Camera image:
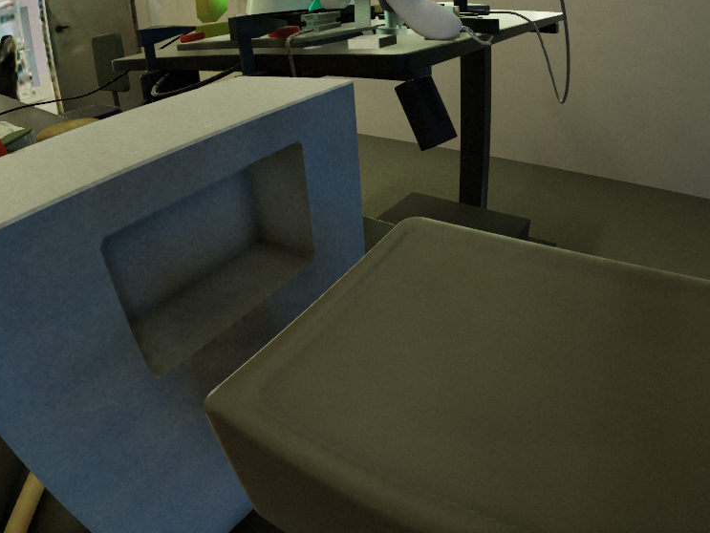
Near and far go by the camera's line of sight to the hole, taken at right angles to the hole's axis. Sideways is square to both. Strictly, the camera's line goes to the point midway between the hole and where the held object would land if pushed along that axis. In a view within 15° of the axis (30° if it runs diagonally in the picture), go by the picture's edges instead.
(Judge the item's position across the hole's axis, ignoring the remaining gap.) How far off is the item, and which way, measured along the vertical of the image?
9 mm toward the bottom
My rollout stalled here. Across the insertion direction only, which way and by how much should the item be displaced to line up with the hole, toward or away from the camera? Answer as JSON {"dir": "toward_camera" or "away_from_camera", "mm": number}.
{"dir": "away_from_camera", "mm": 1}
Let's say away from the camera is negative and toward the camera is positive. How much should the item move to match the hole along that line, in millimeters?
-1 mm
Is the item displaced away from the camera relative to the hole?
No
